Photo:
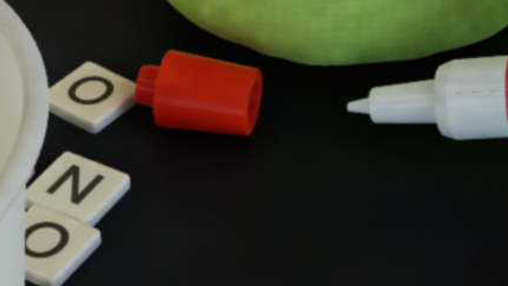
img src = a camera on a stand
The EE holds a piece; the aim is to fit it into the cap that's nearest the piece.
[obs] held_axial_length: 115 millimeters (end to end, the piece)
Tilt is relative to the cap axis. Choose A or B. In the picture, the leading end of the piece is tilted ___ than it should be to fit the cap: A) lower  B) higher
A
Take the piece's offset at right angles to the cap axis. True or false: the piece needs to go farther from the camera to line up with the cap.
True
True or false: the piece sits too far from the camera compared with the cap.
False
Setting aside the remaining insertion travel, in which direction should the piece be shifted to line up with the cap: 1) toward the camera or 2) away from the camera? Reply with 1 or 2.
2
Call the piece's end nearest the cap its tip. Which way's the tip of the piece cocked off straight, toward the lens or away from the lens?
Away
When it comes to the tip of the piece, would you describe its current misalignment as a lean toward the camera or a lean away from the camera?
Away
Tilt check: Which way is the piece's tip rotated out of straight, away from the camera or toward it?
The tip is rotated 10° away from the camera.
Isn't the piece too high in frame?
Yes
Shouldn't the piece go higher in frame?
No
